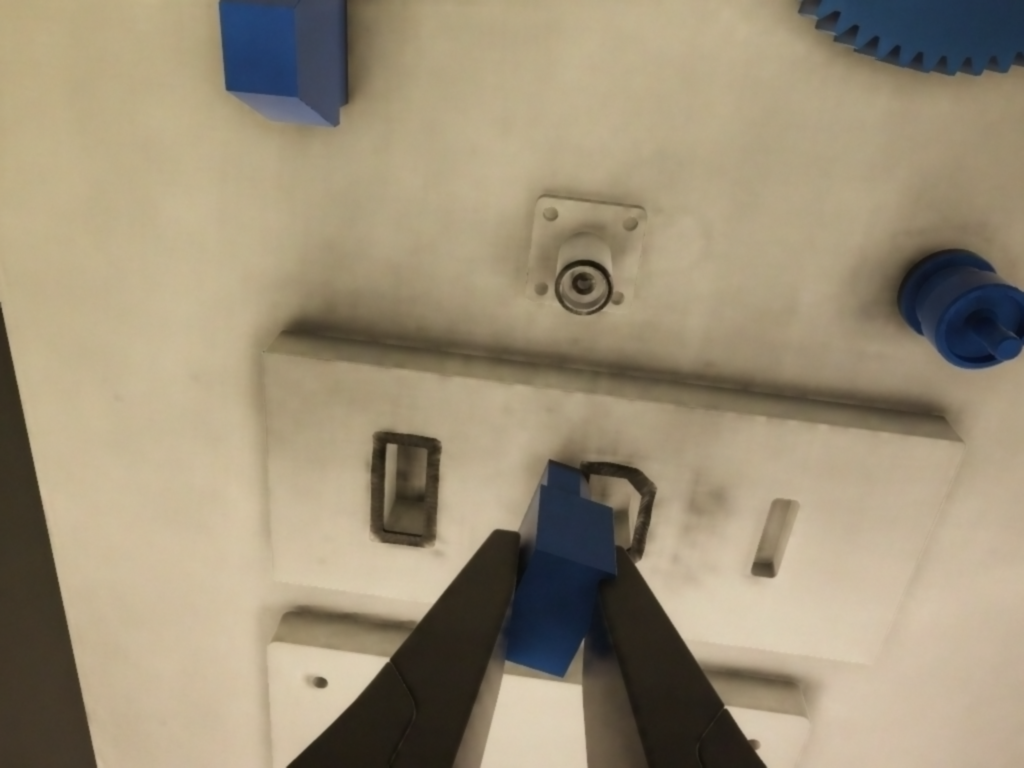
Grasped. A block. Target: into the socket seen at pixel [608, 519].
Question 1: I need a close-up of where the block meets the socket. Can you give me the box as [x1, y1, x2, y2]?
[350, 360, 640, 650]
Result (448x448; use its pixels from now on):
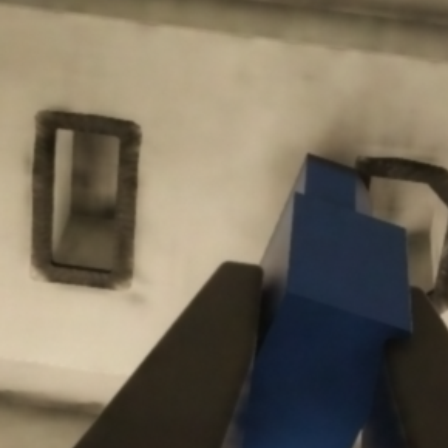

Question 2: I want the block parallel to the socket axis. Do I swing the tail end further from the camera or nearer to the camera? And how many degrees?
0°

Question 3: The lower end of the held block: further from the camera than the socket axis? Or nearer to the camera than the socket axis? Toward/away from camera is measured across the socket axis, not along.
nearer

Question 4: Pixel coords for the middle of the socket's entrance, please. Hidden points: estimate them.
[399, 246]

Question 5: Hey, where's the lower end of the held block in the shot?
[317, 227]

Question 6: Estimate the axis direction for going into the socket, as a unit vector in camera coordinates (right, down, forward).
[0.09, -0.45, 0.89]

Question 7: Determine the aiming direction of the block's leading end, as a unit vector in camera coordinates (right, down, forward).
[0.08, -0.45, 0.89]

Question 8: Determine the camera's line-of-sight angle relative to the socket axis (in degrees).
36°

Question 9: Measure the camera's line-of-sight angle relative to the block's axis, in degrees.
35°

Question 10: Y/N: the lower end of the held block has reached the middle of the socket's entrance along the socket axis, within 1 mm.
no

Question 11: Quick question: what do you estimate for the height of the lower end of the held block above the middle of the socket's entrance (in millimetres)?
3 mm

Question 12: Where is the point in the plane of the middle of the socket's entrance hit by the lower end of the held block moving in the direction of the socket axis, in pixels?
[318, 209]

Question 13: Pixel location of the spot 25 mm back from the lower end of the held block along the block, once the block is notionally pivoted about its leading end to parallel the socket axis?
[306, 386]

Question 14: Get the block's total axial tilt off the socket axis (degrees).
1°
